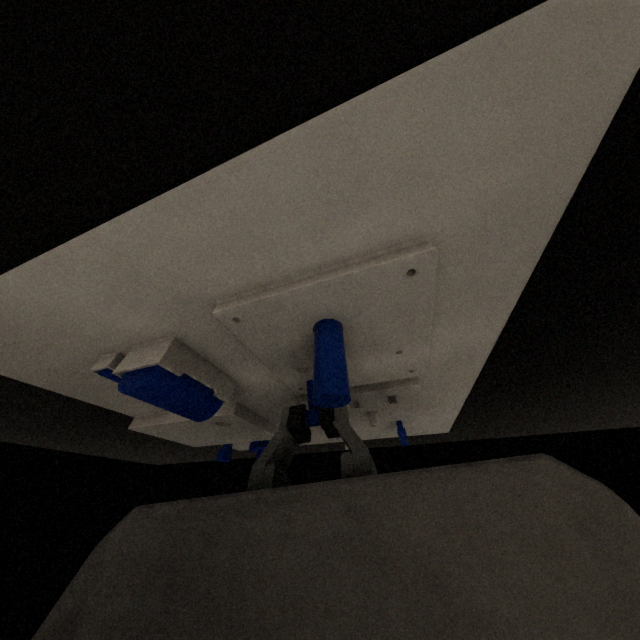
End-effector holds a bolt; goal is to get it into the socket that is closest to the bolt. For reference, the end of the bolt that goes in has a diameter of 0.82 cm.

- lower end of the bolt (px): (311, 381)
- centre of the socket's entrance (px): (302, 370)
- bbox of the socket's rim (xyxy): [296, 367, 308, 373]
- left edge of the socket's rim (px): (296, 370)
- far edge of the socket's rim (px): (302, 373)
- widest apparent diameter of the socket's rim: 12 px
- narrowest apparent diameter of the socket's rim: 6 px
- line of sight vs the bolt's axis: 70 deg
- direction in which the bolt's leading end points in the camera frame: [-0.12, -0.79, 0.61]
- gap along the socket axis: 7.9 mm
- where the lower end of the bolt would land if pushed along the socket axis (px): (312, 371)

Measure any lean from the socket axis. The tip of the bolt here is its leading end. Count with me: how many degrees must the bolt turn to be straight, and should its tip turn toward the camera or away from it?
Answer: 6 degrees, away from the camera.

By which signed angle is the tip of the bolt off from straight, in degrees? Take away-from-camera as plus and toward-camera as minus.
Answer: -6°

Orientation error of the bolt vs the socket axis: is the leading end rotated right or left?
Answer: left

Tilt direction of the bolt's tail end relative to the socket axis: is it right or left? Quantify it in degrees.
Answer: right, 7 deg
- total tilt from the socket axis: 9 deg
